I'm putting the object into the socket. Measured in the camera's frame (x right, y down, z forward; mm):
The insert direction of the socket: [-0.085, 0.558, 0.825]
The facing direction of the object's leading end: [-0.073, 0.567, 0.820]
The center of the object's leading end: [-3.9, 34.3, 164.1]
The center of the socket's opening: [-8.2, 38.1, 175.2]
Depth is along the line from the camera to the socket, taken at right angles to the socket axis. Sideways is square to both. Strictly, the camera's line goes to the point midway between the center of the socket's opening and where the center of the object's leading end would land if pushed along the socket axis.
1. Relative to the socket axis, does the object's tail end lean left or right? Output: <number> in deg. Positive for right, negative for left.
-0.7
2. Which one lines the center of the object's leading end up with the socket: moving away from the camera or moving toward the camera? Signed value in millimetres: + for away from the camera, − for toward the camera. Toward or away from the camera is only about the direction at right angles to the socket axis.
3
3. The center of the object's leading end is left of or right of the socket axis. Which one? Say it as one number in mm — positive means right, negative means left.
4
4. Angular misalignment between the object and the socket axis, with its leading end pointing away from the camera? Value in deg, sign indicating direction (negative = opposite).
-0.5
